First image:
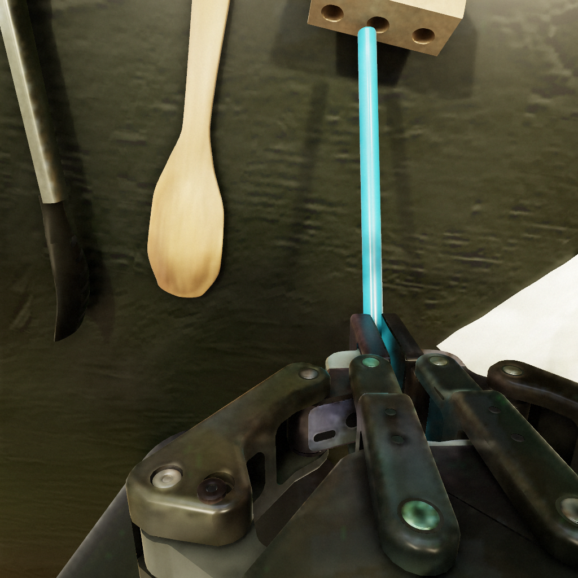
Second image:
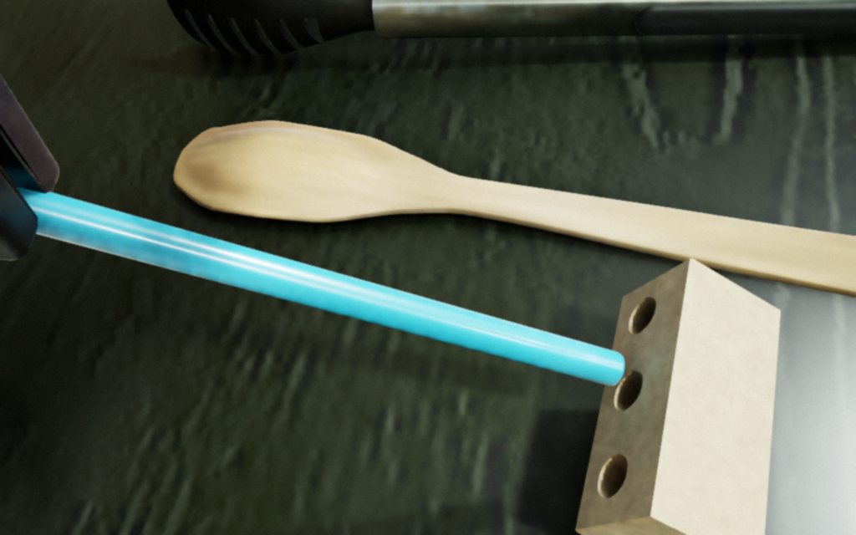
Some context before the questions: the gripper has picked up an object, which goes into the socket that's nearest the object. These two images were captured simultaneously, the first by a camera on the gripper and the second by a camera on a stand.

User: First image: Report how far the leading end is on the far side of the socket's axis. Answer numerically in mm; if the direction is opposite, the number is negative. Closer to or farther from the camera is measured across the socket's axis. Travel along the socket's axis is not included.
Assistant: 0.5
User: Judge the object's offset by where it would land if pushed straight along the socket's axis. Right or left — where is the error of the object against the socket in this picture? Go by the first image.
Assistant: Left
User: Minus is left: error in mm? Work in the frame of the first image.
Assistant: -3.8 mm
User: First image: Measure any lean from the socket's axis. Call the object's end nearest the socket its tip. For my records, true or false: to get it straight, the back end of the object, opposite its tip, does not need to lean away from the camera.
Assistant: True
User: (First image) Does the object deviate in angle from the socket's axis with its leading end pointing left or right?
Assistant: left
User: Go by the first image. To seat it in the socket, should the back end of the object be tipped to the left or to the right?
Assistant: left
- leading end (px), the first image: (366, 31)
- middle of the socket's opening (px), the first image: (378, 25)
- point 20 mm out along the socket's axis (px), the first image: (368, 71)
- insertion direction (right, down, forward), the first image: [0.20, -0.97, 0.11]
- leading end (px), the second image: (616, 369)
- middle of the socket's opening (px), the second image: (628, 390)
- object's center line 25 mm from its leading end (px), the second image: (509, 340)
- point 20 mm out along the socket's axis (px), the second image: (546, 347)
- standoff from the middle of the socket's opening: 2.9 mm
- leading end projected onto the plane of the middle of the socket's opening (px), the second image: (628, 375)
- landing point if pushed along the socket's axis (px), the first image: (368, 24)
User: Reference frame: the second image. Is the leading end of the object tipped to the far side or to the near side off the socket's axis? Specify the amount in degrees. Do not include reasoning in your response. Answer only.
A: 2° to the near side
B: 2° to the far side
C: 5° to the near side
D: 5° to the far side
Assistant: D
